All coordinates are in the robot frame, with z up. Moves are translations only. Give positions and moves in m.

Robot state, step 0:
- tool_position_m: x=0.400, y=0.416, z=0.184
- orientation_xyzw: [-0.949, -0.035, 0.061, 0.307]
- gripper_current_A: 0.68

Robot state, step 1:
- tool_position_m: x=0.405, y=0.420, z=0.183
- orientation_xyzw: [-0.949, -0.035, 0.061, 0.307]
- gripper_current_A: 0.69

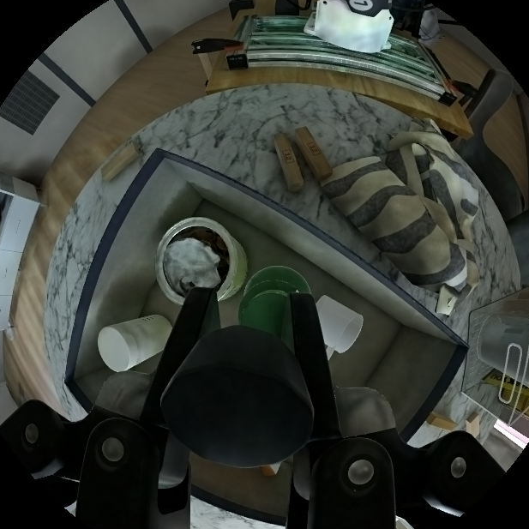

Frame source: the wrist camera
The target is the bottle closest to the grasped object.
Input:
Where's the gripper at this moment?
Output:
x=0.405, y=0.420, z=0.183
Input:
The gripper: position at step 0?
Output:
x=0.400, y=0.416, z=0.184
